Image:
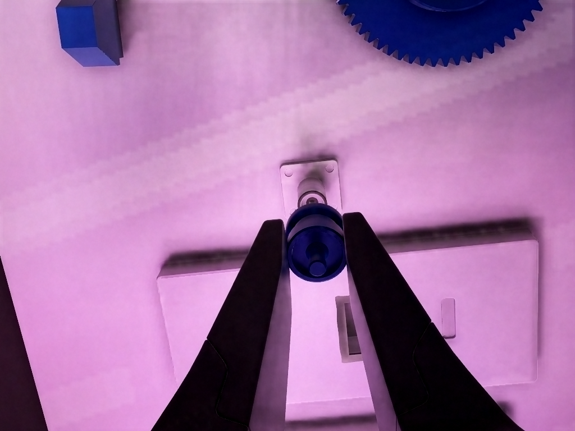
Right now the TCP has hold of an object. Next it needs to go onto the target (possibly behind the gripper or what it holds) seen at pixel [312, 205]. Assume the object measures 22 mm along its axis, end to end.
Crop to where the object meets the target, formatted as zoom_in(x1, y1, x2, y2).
zoom_in(210, 140, 380, 310)
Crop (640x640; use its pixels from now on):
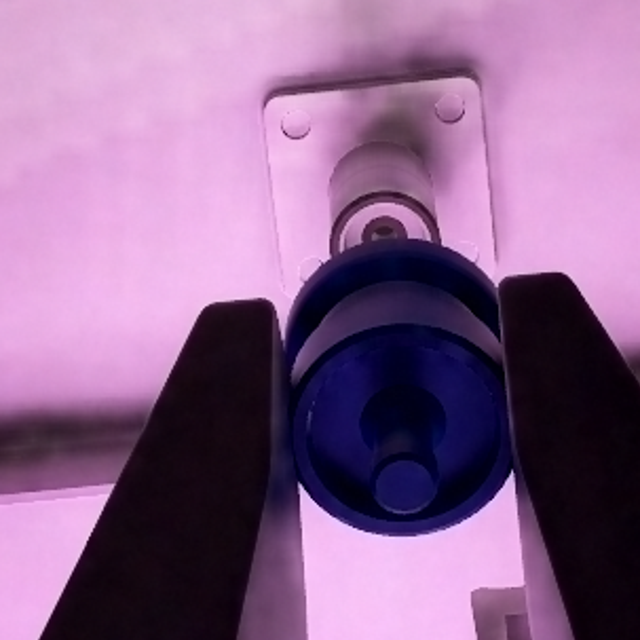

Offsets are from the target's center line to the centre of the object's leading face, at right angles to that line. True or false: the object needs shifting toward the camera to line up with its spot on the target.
False

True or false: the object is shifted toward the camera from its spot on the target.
True

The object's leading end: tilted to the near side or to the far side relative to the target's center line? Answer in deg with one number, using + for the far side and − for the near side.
-1

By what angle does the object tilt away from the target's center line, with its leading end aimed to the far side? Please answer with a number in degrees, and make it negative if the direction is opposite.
-1

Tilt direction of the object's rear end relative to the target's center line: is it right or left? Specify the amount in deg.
Left, 1°

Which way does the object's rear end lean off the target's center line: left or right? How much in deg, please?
Left, 1°

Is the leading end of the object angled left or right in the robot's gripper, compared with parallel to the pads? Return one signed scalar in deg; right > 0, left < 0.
-1

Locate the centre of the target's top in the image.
(385, 247)

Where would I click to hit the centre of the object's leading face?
(398, 341)

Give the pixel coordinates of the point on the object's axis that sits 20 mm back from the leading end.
(405, 469)

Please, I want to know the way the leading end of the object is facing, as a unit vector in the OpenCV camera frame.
[0.02, -0.34, 0.94]

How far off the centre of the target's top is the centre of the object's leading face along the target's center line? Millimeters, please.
26.6 mm

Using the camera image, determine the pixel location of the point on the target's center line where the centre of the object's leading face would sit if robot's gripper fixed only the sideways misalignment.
(395, 371)

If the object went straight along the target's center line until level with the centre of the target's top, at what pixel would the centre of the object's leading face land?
(387, 220)
